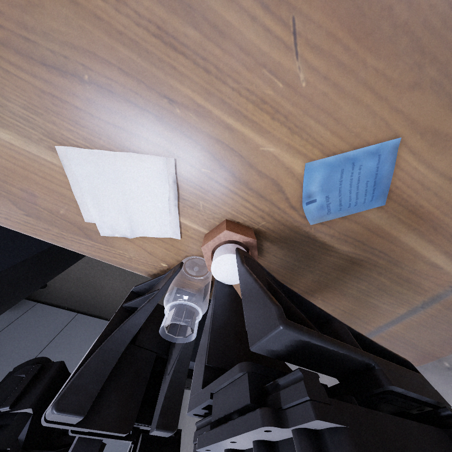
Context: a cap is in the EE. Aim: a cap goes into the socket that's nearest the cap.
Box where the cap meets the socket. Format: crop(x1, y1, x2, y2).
crop(190, 210, 290, 310)
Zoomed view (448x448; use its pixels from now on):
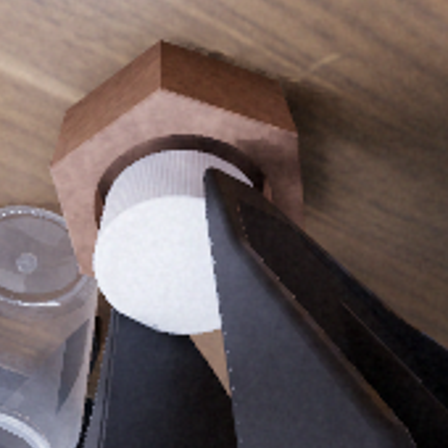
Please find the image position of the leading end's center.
(183, 216)
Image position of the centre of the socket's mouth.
(182, 209)
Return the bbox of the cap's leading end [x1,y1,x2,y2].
[105, 149, 261, 277]
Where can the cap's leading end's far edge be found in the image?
(185, 277)
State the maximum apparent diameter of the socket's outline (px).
178
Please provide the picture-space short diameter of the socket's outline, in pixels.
141
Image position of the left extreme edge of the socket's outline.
(93, 213)
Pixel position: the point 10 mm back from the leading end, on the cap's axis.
(181, 245)
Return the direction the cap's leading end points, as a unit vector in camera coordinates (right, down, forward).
[0.06, -0.41, 0.91]
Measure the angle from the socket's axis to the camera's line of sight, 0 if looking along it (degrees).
39.2
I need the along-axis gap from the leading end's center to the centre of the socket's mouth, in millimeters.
3
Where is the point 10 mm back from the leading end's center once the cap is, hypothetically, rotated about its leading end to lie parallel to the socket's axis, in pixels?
(184, 246)
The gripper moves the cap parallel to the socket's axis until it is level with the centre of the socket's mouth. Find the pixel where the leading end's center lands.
(182, 209)
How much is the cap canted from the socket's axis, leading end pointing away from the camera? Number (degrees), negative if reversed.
2.3
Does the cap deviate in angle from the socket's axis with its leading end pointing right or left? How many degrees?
3.3° right
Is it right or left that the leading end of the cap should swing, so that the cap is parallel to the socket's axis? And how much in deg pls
3.3° left
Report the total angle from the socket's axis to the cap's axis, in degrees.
4.0
